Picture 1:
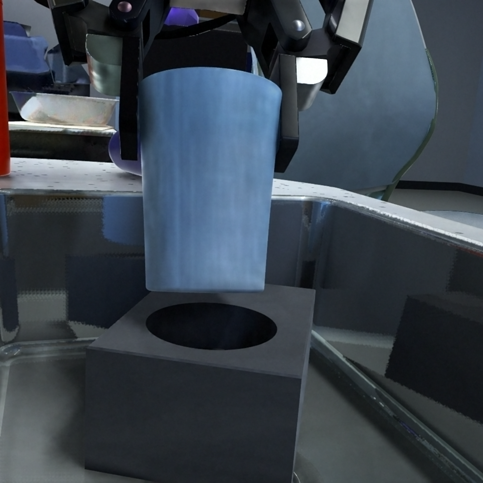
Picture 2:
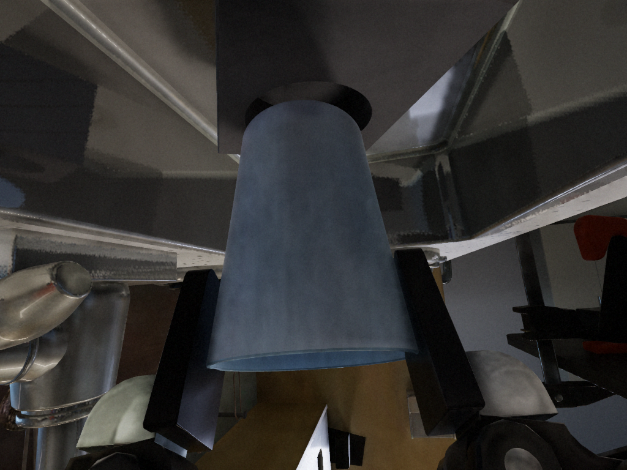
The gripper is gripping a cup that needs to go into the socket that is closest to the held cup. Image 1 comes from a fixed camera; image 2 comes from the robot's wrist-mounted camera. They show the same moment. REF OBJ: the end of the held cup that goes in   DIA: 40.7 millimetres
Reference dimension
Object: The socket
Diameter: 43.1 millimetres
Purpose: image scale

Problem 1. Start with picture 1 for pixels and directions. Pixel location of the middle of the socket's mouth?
(211, 323)
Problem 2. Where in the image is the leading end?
(205, 291)
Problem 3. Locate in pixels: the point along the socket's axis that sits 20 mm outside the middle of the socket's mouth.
(215, 265)
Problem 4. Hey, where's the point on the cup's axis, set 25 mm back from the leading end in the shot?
(207, 216)
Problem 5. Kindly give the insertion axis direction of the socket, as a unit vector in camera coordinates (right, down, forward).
[-0.07, 0.97, 0.21]
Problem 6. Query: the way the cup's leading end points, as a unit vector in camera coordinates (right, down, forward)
[-0.02, 1.00, -0.07]
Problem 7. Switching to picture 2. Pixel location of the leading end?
(302, 145)
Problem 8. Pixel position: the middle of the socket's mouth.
(308, 121)
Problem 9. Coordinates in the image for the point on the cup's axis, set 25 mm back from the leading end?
(306, 211)
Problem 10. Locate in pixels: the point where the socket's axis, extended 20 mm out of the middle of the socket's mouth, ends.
(312, 177)
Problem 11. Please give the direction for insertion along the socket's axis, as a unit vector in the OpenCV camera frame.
[-0.07, -0.98, 0.17]
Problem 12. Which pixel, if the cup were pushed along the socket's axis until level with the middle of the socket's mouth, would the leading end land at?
(300, 117)
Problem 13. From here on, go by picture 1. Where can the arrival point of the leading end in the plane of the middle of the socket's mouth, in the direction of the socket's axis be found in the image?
(203, 320)
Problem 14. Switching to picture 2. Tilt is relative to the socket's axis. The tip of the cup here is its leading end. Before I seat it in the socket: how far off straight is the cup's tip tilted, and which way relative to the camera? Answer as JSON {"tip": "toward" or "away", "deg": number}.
{"tip": "away", "deg": 16.5}
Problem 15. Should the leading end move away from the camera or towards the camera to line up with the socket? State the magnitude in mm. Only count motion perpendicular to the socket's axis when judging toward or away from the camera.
2.9 mm away
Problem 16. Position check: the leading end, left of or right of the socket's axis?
Left
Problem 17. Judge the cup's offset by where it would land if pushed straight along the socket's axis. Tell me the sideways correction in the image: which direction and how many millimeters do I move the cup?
Right, 2.6 mm
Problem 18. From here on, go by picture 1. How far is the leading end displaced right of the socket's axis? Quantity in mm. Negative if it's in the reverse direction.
-2.8
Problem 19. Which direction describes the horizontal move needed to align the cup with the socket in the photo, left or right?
Right
